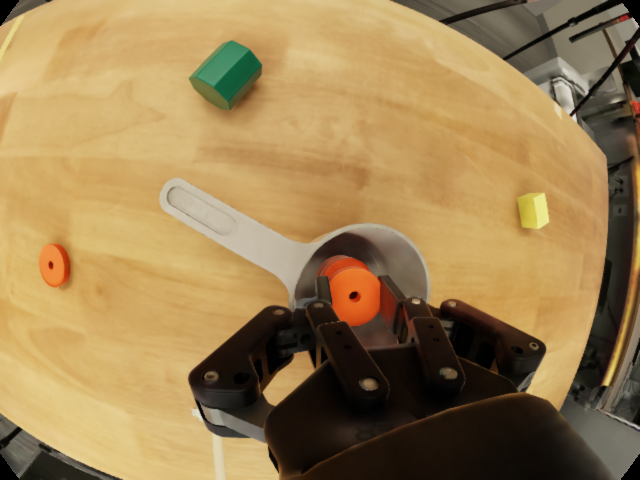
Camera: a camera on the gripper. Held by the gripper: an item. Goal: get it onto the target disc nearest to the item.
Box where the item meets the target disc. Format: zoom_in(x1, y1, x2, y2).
zoom_in(270, 220, 390, 340)
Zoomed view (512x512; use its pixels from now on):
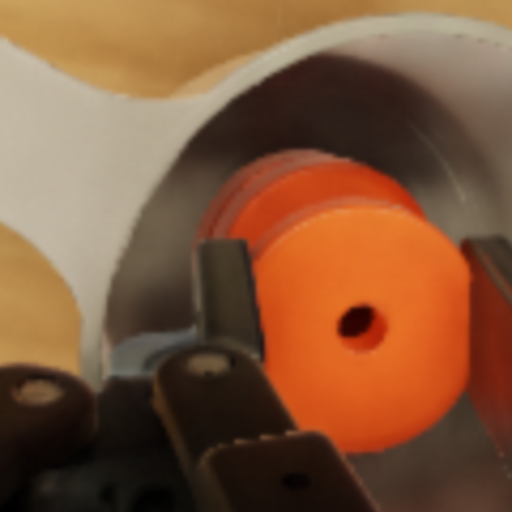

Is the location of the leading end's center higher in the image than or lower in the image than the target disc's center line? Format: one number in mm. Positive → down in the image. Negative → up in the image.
4

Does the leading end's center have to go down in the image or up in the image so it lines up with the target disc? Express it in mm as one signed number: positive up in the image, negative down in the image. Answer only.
4

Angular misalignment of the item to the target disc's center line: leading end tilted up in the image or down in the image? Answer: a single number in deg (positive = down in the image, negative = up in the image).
3

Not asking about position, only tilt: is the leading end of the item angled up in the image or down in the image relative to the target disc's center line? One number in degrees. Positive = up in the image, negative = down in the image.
-3

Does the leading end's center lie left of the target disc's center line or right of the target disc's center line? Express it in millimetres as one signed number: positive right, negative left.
0
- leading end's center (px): (348, 318)
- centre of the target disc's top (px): (331, 279)
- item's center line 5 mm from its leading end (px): (354, 325)
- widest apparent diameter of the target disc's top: 234 px
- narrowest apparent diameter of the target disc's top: 215 px
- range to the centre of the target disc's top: 18.2 cm
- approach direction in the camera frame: [-0.20, -0.06, 0.98]
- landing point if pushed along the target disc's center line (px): (330, 303)
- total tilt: 9°
